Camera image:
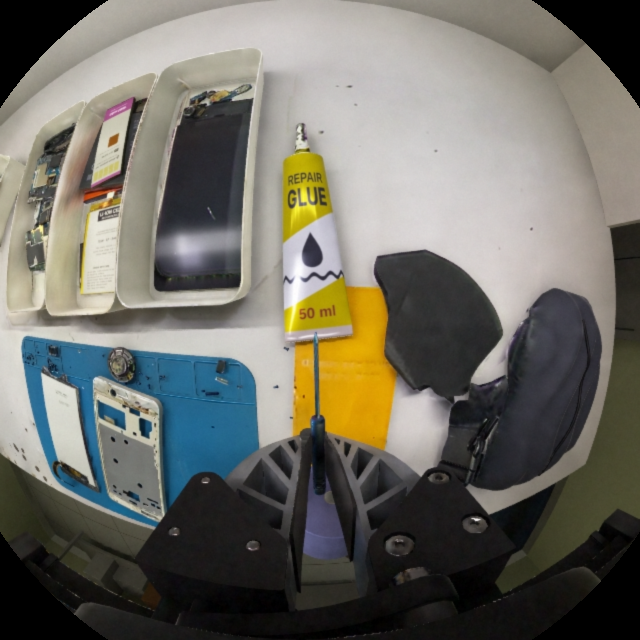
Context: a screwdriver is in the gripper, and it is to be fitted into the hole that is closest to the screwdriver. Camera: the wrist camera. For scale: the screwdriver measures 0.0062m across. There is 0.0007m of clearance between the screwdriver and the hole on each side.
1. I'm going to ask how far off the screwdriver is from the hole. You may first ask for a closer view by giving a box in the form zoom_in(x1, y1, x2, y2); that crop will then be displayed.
zoom_in(260, 440, 360, 540)
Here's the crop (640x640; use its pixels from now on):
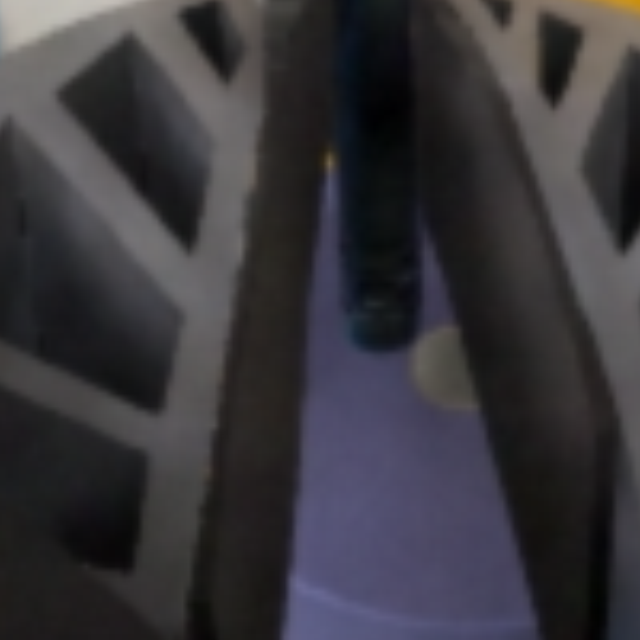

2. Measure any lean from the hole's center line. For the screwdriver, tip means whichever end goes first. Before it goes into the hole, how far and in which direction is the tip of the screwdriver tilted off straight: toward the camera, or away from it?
10° toward the camera

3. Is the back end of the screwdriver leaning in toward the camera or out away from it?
away

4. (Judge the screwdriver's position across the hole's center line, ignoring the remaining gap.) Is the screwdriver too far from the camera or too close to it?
Too close to the camera, by 2.6 mm.

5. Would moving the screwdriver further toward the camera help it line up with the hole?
No

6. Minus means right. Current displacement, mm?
6.6 mm
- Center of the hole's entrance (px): x=461, y=367
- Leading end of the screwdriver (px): x=382, y=330
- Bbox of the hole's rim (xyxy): [415, 330, 507, 404]
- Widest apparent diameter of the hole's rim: 92 px
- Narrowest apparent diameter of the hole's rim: 73 px
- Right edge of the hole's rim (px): x=508, y=371
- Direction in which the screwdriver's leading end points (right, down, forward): [0.02, 0.98, 0.17]
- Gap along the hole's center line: 8.5 mm
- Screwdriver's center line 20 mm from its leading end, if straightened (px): x=396, y=181
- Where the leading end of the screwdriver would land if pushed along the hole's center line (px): x=376, y=382
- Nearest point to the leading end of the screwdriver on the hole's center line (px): x=470, y=313
